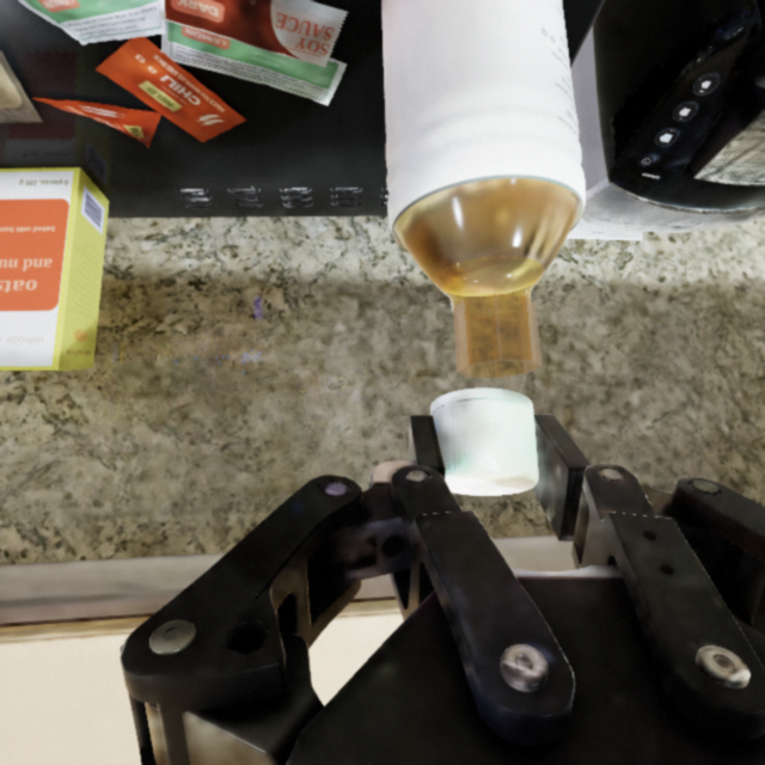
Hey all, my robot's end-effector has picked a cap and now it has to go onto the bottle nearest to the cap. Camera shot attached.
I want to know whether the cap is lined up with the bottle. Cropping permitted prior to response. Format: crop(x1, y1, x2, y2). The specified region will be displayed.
crop(360, 310, 590, 540)
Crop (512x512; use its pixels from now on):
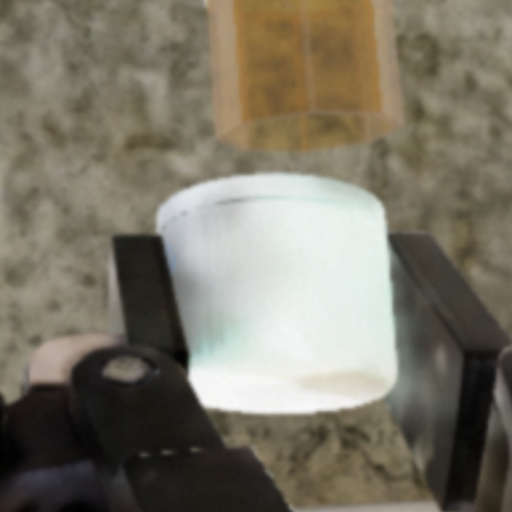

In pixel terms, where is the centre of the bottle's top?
(308, 134)

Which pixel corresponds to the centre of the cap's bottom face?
(268, 217)

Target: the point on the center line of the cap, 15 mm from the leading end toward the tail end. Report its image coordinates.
(270, 319)

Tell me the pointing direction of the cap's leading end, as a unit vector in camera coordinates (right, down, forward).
[0.05, -0.91, 0.42]

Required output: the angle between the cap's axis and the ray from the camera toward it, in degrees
68

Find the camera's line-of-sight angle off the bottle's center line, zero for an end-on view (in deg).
78

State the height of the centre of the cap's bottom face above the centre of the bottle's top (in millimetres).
12

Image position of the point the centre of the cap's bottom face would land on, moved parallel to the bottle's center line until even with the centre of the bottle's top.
(261, 132)

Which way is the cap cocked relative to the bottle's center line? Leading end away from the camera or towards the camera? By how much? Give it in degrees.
14° away

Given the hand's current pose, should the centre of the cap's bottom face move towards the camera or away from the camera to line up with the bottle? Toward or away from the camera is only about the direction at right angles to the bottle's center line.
Away

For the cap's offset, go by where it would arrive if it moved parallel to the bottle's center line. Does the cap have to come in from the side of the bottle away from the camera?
No

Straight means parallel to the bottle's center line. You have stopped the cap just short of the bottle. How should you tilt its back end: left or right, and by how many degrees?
Right, 3°

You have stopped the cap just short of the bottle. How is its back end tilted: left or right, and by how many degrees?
Left, 3°
